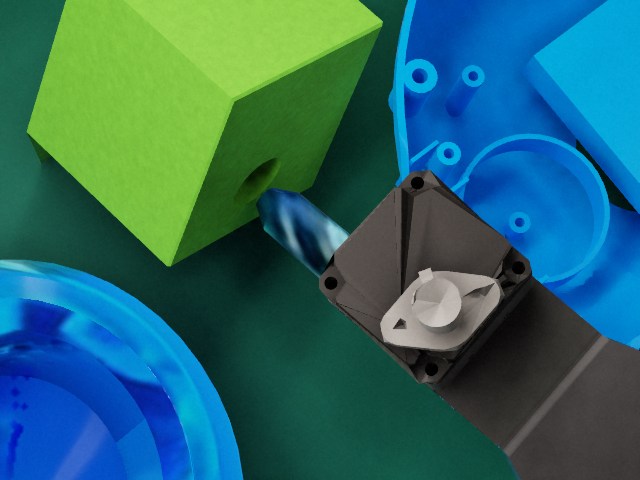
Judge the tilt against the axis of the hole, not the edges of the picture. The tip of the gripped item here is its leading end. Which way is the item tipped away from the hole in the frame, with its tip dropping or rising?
dropping
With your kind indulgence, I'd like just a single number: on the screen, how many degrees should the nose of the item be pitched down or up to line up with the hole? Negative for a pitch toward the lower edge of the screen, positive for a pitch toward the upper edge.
+2°
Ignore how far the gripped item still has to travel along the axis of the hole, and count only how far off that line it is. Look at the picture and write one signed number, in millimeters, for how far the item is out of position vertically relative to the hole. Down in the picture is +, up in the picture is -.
+1 mm
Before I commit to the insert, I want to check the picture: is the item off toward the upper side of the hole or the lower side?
It's off toward the lower side in the picture.
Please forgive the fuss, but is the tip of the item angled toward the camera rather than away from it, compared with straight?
No
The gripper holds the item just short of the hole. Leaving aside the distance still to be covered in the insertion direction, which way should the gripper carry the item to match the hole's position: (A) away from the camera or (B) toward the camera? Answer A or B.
B
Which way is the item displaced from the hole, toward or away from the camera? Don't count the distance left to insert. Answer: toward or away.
away
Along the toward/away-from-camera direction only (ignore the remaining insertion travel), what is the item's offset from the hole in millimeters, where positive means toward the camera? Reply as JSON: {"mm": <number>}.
{"mm": -4}
